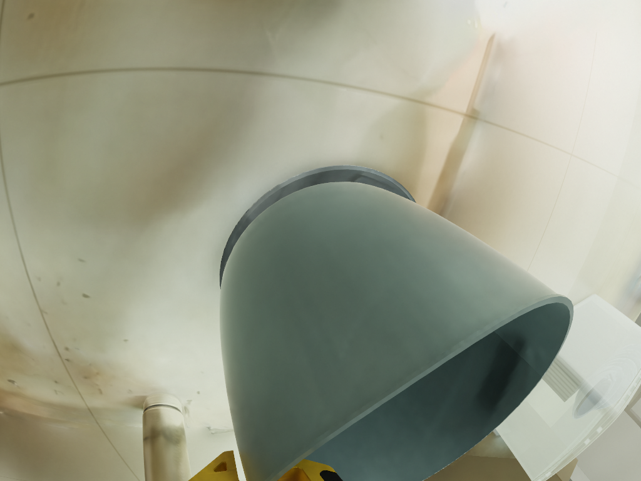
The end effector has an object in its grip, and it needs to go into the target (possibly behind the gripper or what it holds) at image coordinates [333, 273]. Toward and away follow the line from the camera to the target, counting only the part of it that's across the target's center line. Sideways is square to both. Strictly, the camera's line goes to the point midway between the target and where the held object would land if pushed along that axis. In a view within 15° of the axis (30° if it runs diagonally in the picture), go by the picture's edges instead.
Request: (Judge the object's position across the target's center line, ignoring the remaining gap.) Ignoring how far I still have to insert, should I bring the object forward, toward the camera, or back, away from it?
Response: I should bring it back.
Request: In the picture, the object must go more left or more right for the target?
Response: More right
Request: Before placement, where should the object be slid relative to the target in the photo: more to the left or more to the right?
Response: It should be slid more to the right.
